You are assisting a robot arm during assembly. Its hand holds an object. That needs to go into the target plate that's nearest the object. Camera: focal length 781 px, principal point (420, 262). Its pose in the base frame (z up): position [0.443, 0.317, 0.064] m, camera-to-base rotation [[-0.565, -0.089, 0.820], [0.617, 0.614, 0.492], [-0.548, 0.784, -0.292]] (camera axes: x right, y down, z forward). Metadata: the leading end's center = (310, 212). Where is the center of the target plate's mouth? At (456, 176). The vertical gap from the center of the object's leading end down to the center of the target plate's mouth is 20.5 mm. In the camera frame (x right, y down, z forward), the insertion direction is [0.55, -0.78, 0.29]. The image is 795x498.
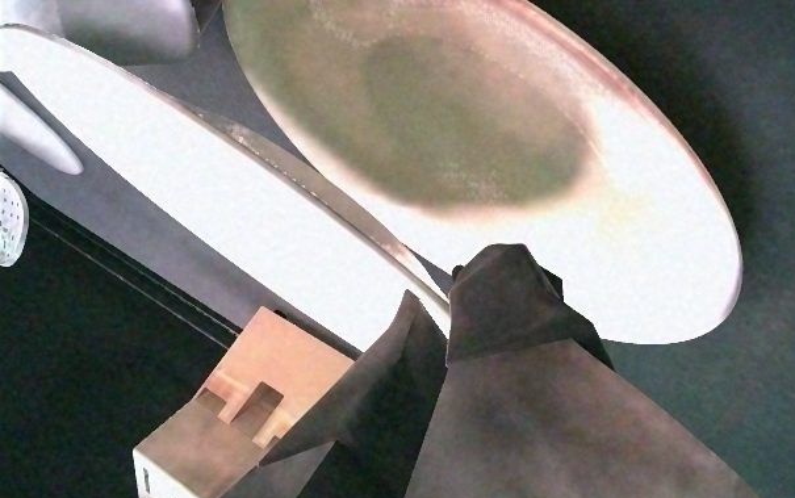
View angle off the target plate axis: 66°
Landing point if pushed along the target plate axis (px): (381, 119)

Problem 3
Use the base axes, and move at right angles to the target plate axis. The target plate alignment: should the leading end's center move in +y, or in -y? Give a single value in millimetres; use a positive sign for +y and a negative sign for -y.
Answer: 14.5

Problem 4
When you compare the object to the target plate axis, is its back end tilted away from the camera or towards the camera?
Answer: Away

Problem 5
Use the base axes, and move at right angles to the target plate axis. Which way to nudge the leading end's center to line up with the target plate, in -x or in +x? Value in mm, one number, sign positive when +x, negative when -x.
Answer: -6.6

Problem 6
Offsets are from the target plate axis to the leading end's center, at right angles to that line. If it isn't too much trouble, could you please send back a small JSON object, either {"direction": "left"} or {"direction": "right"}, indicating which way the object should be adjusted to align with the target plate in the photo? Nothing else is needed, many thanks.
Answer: {"direction": "right"}

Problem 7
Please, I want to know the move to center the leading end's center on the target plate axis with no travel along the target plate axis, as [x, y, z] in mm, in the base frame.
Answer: [-6.6, 14.5, 0.0]

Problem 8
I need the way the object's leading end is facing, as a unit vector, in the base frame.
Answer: [-0.06, -0.04, -1.00]

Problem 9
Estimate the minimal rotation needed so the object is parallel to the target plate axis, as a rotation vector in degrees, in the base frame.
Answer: [2, -3, 0]

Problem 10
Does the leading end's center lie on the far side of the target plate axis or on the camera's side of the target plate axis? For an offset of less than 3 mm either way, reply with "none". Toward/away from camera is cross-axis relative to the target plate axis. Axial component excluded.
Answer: none
